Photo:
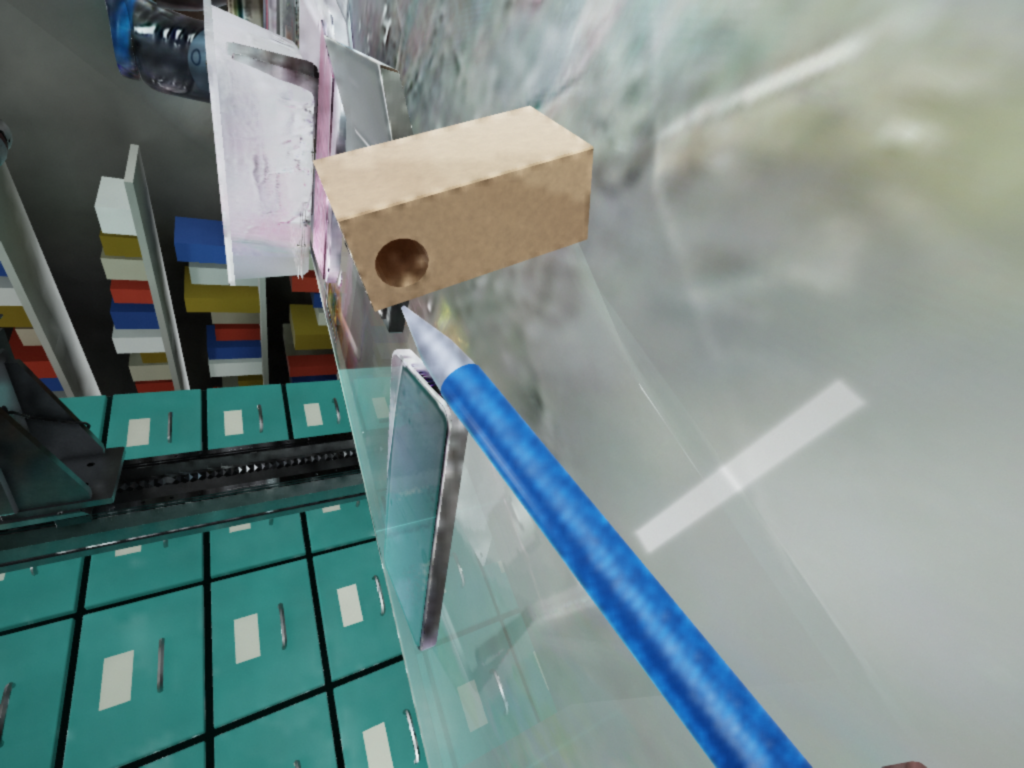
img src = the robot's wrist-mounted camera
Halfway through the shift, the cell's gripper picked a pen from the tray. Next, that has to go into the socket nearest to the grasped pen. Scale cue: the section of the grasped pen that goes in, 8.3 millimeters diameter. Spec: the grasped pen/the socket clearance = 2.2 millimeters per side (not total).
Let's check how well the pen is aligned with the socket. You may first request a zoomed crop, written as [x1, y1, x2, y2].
[210, 130, 510, 430]
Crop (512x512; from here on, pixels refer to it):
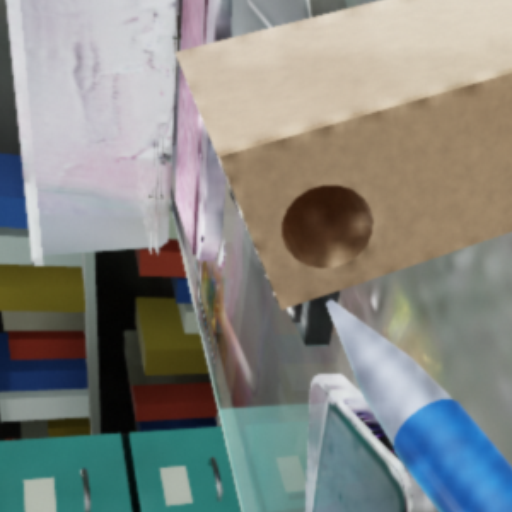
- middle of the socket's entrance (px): [328, 228]
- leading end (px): [330, 303]
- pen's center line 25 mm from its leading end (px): [444, 449]
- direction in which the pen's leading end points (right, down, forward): [-0.58, -0.67, 0.46]
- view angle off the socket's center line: 33 degrees
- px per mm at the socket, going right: 7.2
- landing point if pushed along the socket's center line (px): [285, 212]

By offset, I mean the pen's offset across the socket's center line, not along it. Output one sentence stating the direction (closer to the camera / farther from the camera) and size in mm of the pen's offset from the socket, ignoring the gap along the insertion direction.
The pen is 4.9 mm closer to the camera.

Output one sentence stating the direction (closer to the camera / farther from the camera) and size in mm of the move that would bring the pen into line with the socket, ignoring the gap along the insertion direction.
Move it 4.9 mm farther from the camera.

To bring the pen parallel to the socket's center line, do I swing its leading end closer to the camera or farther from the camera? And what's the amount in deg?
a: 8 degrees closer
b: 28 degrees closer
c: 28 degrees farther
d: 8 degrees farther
d
